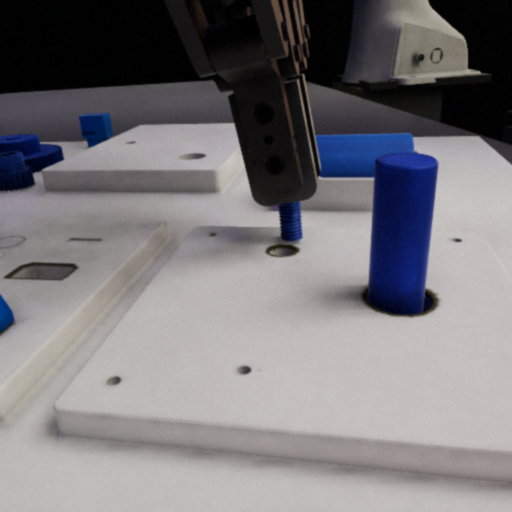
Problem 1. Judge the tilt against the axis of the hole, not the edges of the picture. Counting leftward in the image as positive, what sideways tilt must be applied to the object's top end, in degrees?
-4°

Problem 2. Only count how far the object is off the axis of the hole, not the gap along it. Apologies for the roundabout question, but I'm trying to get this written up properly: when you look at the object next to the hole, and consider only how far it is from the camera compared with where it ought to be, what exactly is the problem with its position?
It's too far from the camera

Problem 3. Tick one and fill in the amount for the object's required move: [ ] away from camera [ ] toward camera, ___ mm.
Toward camera, 9.7 mm

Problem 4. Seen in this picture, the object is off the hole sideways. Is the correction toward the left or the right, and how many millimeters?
Toward the left, 3.5 mm

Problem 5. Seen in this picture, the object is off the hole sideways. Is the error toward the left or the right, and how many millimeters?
Toward the right, 3.5 mm
